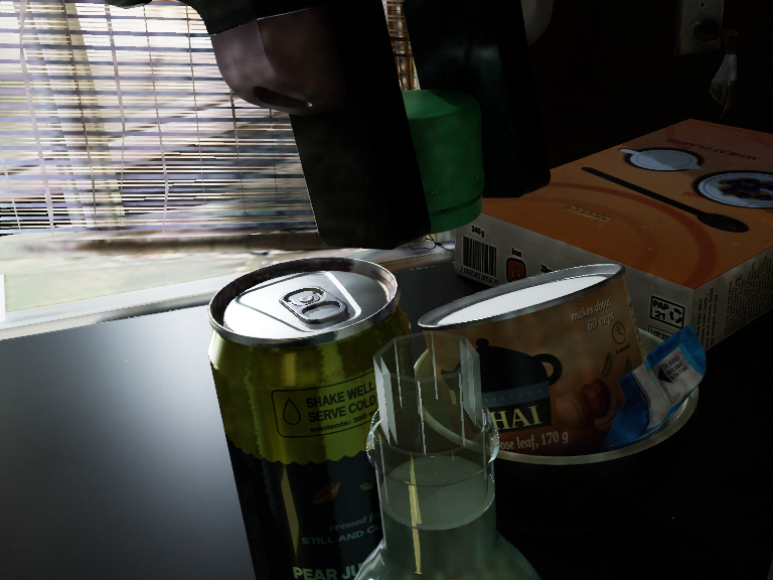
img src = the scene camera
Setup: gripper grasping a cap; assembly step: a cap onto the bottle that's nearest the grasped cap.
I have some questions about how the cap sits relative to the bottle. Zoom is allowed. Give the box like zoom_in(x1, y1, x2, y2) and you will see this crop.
zoom_in(190, 30, 600, 440)
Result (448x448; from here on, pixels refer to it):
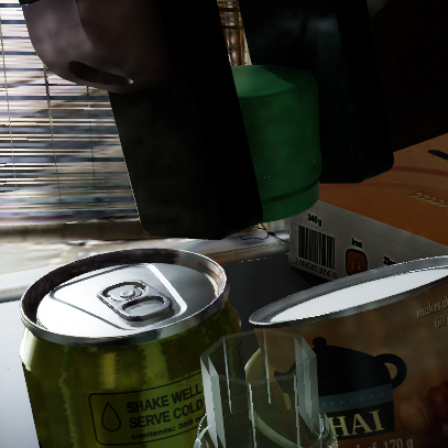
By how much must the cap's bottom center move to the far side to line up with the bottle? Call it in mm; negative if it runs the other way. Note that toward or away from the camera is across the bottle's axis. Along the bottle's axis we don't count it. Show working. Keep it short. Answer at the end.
Bottom at [246, 197], bottle at [257, 355]
Gap along the axis ≈ 26.9 mm
Pushed straight on, it lands at [257, 339]
Its miss has a component of 16.3 px to the far side
Scale that way ≈ 2.74 px/mm
Offset = 16.3 / 2.74 = 5.9 mm
Final answer: -5.9
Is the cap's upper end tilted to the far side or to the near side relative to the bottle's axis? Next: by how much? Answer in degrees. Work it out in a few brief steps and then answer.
Bottom at [246, 197]
10 mm back along its center line: [242, 140]
If it were straight, that would be at [241, 139]
The difference has a component of 0.3 px to the near side
At about 1.65 px/mm, that's 0.3 / 1.65 = 0.2 mm
Its upper end leans asin(0.2 / 10) = 1° that way, so its bottom points to the far side
Final answer: 1 degree to the near side
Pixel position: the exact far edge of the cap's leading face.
[244, 174]
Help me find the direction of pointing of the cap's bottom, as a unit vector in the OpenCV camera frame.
[0.08, 0.90, 0.43]
